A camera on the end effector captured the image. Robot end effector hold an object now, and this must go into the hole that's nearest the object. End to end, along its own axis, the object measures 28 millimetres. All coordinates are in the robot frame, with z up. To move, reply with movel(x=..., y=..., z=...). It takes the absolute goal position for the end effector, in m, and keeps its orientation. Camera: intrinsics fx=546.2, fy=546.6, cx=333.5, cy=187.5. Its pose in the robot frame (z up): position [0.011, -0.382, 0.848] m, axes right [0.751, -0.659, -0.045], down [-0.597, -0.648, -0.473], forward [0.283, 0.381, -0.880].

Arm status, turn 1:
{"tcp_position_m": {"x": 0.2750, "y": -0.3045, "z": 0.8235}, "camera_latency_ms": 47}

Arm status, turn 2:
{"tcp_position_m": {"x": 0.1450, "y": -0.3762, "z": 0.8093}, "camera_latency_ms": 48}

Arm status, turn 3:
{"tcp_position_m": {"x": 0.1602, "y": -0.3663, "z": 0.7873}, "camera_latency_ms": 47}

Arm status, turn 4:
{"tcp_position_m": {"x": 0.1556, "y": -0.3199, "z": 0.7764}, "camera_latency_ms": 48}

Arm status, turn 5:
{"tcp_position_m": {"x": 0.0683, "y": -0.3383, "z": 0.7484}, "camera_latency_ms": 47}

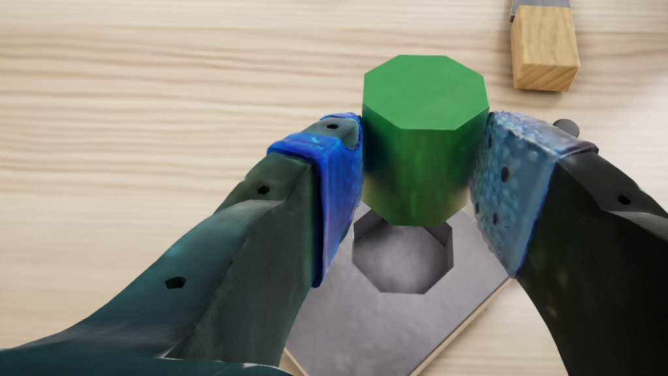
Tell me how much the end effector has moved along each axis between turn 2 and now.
{"x": -0.0767, "y": 0.0379, "z": -0.0609}
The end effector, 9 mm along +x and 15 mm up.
movel(x=0.0773, y=-0.3383, z=0.7634)
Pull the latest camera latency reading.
47 ms
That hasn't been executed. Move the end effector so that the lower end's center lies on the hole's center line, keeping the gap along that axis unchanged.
movel(x=0.0681, y=-0.3382, z=0.7484)
